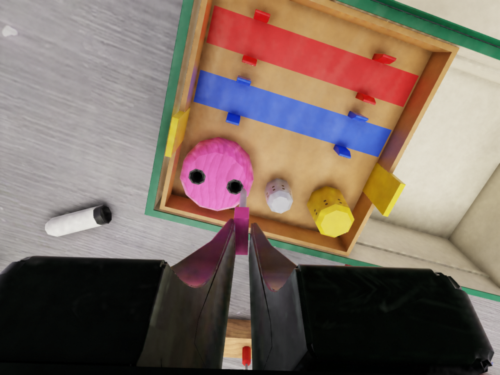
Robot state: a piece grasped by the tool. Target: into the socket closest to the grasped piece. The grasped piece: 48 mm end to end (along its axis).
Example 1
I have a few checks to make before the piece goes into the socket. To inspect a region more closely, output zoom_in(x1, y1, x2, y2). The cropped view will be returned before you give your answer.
zoom_in(200, 140, 300, 240)
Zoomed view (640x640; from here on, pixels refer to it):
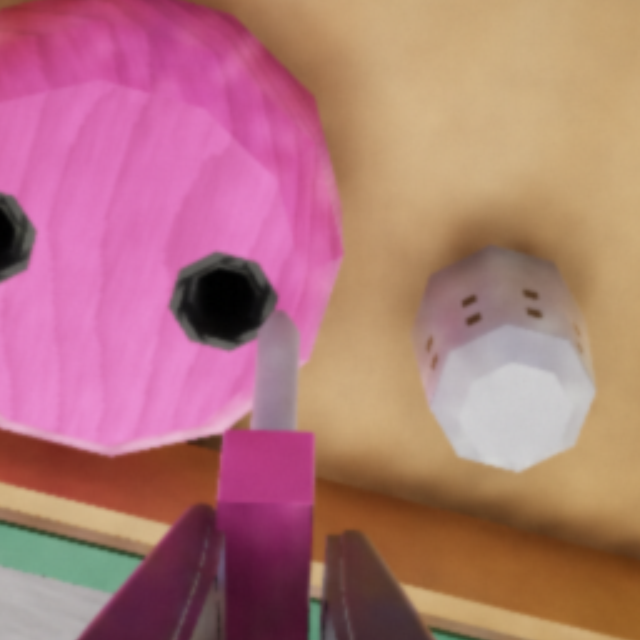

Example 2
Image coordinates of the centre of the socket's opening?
(223, 301)

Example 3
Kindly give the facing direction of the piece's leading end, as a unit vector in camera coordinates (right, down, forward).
[0.01, -0.47, 0.88]

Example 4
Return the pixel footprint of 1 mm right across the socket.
10.3

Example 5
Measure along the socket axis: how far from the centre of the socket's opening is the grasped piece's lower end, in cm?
0.19 cm

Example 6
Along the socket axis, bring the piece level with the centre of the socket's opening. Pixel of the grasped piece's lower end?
(280, 307)

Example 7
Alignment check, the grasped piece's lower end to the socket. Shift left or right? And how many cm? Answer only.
0.55 cm left

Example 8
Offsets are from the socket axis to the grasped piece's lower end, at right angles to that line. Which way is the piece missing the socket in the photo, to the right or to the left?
It's missing it to the right.

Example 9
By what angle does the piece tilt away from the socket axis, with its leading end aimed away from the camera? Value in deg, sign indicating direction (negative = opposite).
-4

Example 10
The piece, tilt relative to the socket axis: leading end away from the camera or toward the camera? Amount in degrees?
4° toward

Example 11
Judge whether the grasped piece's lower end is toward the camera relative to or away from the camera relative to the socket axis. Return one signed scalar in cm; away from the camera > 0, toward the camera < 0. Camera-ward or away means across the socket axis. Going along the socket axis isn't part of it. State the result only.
0.03

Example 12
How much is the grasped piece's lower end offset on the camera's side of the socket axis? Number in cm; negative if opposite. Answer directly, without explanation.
-0.03

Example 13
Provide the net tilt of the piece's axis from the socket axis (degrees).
4
